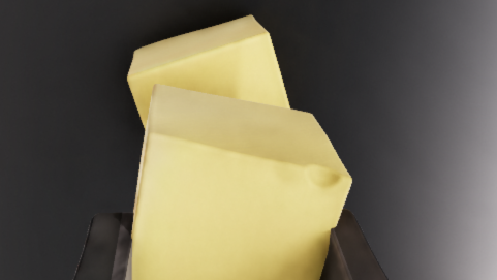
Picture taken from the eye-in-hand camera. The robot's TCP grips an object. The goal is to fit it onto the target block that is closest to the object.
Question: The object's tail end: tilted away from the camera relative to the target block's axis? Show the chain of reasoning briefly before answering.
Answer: Leading end at (219,174)
30 mm back along its center line: (229,239)
If it were straight, that would be at (227,231)
The difference has a component of 8.0 px away from the camera
At about 5.24 px/mm, that's 8.0 / 5.24 = 1.5 mm
Its tail end leans asin(1.5 / 30) = 3° that way, so its leading end points towards the camera
So: yes
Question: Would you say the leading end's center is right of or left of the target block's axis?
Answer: left
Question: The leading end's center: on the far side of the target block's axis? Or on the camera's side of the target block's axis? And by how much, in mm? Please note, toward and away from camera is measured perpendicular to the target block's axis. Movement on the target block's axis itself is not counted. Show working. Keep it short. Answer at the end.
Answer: Leading end at (219,174), target block at (219,125)
Gap along the axis ≈ 16.3 mm
Pushed straight on, it lands at (216,151)
Its miss has a component of 26.0 px away from the camera
Scale that way ≈ 4.07 px/mm
Offset = 26.0 / 4.07 = 6.4 mm
So: far side, 6.4 mm
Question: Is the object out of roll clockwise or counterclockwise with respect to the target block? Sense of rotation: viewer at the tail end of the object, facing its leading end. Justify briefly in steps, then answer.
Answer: Across its leading end, its midline runs from (141,161) to (295,186)
Matched to the target block, that would run from (144,195) to (295,152)
So it's rolled about 27° clockwise
So: clockwise
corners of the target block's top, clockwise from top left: (125,75), (271,32), (305,170), (172,209)
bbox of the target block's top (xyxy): [125, 32, 305, 209]
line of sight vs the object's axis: 22°
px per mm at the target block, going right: 4.2
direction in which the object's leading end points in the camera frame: [-0.08, -0.43, 0.90]
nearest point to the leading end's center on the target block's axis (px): (222,145)
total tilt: 3°
